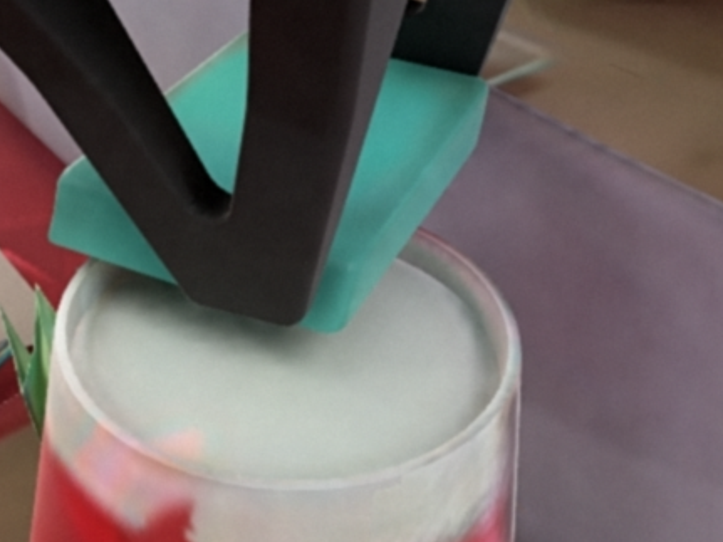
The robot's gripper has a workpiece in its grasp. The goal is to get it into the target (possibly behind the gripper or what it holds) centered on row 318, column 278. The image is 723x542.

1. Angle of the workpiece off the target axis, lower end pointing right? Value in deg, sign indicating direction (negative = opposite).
1.2
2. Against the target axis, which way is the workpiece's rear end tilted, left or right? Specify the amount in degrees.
1.2 degrees left
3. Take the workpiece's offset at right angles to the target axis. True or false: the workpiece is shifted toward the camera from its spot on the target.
False
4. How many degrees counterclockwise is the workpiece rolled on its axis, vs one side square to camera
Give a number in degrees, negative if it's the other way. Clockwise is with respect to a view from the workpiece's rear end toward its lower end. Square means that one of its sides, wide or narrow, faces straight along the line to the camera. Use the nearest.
-29.1
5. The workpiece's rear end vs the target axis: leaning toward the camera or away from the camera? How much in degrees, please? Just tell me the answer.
1.9 degrees toward
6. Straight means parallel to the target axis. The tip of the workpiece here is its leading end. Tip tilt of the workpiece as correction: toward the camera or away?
As correction, the tip should be tilted 1.9° toward the camera.
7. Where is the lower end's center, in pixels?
[271, 190]
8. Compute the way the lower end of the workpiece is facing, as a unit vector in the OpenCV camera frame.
[0.09, 0.89, 0.46]
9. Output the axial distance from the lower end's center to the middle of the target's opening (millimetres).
3.7
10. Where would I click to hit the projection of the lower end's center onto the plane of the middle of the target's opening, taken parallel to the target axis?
[271, 214]
